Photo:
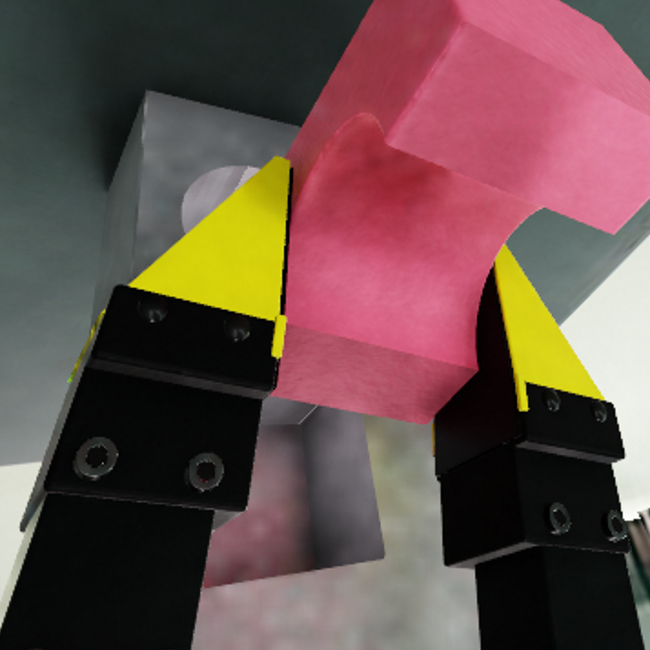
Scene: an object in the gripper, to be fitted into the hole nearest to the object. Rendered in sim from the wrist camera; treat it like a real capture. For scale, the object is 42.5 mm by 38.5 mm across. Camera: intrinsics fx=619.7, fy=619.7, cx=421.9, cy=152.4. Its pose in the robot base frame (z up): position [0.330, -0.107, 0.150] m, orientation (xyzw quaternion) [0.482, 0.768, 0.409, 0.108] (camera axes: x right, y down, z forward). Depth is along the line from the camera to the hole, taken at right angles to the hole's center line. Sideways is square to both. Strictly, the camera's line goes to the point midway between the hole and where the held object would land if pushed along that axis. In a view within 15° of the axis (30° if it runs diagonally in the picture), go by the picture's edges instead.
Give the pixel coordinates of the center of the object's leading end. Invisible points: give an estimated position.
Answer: [330, 323]

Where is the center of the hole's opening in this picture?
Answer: [275, 460]

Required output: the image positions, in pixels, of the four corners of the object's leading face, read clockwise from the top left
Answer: [241, 230], [406, 279], [428, 425], [221, 386]

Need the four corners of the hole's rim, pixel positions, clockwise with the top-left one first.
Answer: [167, 365], [355, 369], [386, 558], [157, 596]

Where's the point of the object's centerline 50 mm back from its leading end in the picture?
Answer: [457, 151]

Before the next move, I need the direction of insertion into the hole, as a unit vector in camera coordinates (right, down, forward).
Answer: [-0.51, 0.65, 0.56]

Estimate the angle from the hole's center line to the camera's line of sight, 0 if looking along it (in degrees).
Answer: 28°

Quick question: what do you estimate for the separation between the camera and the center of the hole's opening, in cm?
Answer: 14.9 cm

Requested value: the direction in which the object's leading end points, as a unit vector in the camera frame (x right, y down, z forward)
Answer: [-0.51, 0.73, 0.46]

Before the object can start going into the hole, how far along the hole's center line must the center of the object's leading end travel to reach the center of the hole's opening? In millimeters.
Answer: 24.7 mm

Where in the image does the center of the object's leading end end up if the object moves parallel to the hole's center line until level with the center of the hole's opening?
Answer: [285, 375]

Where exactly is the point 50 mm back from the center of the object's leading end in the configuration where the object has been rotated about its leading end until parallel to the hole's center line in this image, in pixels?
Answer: [459, 173]

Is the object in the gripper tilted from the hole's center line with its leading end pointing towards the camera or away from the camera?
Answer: towards

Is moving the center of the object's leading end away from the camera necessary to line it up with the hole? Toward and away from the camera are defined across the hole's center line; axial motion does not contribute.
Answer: no

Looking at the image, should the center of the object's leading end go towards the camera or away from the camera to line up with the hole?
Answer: towards

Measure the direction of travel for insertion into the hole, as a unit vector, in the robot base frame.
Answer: [1.00, 0.00, 0.00]

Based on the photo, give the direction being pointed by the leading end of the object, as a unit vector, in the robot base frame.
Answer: [0.99, -0.04, 0.12]

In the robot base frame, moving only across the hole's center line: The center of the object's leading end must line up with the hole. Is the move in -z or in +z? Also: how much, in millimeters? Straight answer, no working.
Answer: +z, 18.7 mm

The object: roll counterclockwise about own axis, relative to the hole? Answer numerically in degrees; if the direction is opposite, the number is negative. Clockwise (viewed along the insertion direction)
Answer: -10

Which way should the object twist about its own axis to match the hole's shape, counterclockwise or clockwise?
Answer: counterclockwise
